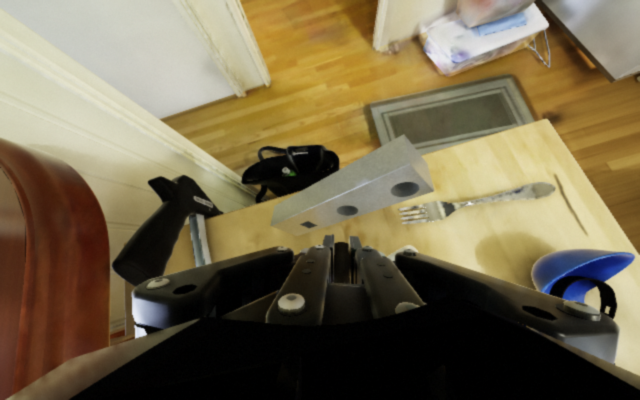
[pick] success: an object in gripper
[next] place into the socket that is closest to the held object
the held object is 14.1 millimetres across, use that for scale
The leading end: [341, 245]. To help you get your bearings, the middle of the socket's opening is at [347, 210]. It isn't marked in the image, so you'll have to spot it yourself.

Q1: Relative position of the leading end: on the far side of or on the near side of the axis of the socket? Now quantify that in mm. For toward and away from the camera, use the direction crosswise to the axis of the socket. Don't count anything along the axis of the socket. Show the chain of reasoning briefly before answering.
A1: Leading end at [341, 245], socket at [347, 210]
Gap along the axis ≈ 31.6 mm
Pushed straight in, it lands at [342, 209]
Its miss has a component of 1.5 px to the near side
Scale that way ≈ 0.55 px/mm
Offset = 1.5 / 0.55 = 2.7 mm
So: Near side, 2.7 mm
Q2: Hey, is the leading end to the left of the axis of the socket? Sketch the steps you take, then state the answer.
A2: Leading end at [341, 245], socket at [347, 210]
Gap along the axis ≈ 31.6 mm
Pushed straight in, it lands at [342, 209]
Its miss has a component of 5.0 px left
Scale that way ≈ 1.19 px/mm
Offset = 5.0 / 1.19 = 4.2 mm
So: Yes
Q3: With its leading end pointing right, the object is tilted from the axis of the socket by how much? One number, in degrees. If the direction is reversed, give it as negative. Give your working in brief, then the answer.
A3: Leading end at [341, 245]
20 mm back along its center line: [341, 271]
If it were straight, that would be at [340, 273]
The difference has a component of 0.4 px right
At about 1.44 px/mm, that's 0.4 / 1.44 = 0.3 mm
Its tail end leans asin(0.3 / 20) = 1° that way, so its leading end points left
So: -1
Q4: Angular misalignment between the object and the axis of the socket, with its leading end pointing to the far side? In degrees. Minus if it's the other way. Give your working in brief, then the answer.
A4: If it were straight, the object would be seen about 72° from end-on
It's seen about 60° from end-on
Its tail end leans 72 - 60 = 12° to the near side, so its leading end points to the far side
So: 12
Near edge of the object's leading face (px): [341, 240]
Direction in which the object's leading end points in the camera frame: [0.08, -0.73, 0.68]
